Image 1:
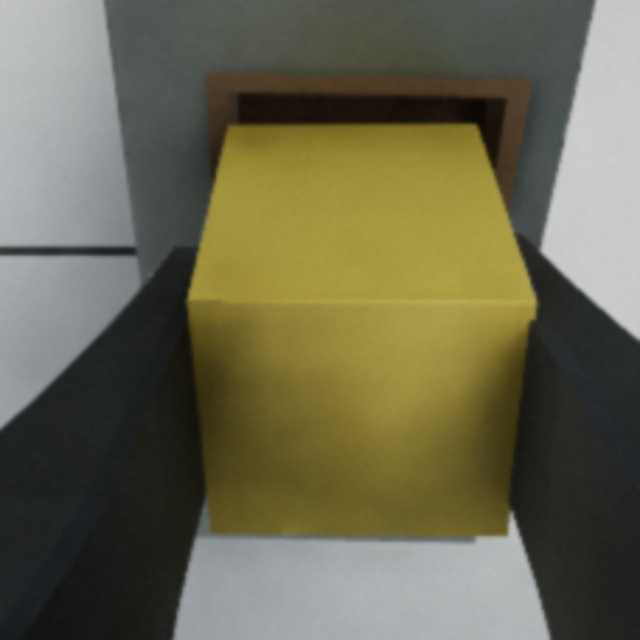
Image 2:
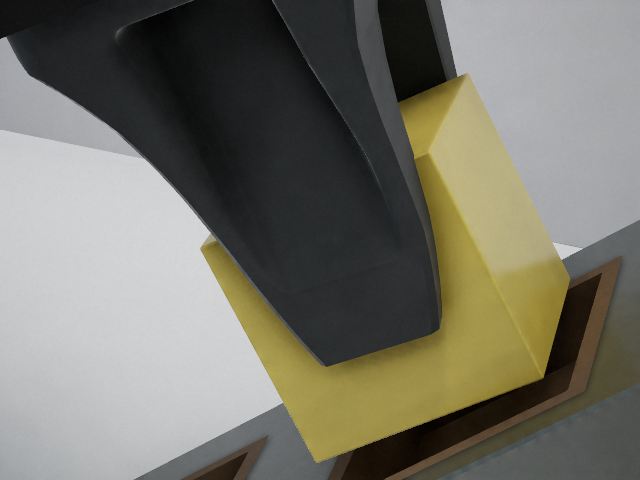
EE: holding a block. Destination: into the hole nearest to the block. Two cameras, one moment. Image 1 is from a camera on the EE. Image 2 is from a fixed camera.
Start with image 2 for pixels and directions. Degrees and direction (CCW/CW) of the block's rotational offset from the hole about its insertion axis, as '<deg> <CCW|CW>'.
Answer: 2.0 CCW
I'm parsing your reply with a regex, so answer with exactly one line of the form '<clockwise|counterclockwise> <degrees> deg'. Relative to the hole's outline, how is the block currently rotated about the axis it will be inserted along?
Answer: counterclockwise 2.0 deg
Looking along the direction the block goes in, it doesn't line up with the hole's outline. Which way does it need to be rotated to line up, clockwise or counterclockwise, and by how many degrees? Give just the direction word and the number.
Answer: clockwise 2.0
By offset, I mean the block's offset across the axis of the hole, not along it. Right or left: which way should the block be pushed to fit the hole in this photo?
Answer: It should be pushed to the right.
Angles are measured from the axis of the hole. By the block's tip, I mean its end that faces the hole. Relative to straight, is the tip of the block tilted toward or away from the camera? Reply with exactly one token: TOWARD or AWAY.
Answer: AWAY
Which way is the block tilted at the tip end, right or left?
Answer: Left
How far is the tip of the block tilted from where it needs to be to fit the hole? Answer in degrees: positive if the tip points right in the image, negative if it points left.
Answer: -6.1°
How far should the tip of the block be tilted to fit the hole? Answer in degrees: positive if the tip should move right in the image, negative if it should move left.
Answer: +6.1°
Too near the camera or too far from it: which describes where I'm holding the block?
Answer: Too far from it.
